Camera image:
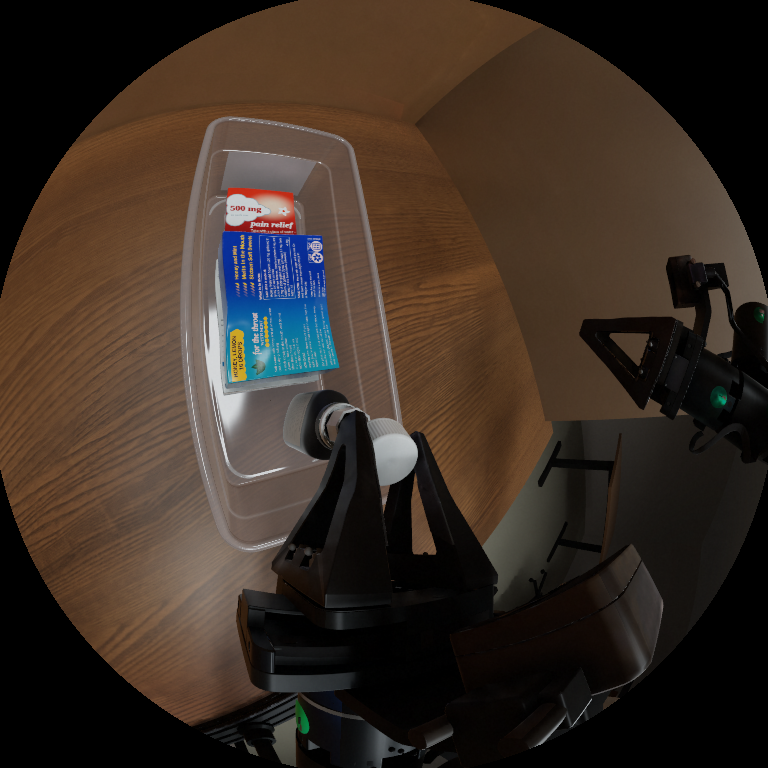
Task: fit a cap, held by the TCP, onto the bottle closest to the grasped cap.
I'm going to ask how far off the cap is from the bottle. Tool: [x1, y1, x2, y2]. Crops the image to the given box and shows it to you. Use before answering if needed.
[280, 360, 420, 500]
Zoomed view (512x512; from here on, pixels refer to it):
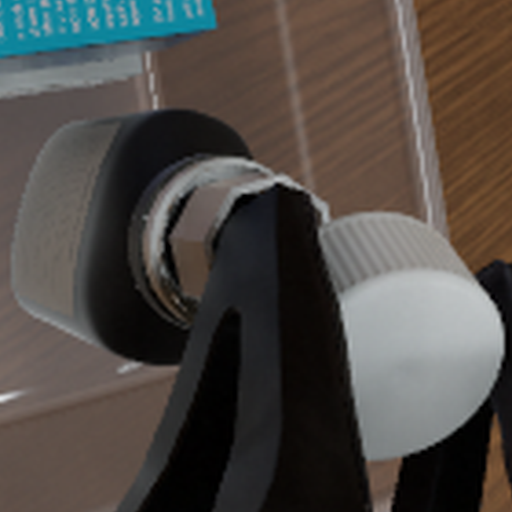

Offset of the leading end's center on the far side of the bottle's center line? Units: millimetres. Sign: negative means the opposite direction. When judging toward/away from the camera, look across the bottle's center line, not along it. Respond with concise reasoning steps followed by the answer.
Leading end at (360, 308), bottle at (273, 252)
Gap along the axis ≈ 23.5 mm
Pushed straight on, it lands at (276, 292)
Its miss has a component of 9.3 px away from the camera
Scale that way ≈ 5.61 px/mm
Offset = 9.3 / 5.61 = 1.7 mm
Answer: 1.7

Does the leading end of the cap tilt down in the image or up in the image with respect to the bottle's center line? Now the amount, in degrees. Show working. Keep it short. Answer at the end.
Leading end at (360, 308)
10 mm back along its center line: (384, 348)
If it were straight, that would be at (404, 316)
The difference has a component of 34.3 px down in the image
At about 7.78 px/mm, that's 34.3 / 7.78 = 4.4 mm
Its rear end leans asin(4.4 / 10) = 26° that way, so its leading end points up in the image
Answer: 26° up

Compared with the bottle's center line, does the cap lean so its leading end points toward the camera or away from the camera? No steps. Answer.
away

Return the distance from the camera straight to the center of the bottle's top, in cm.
15.4 cm
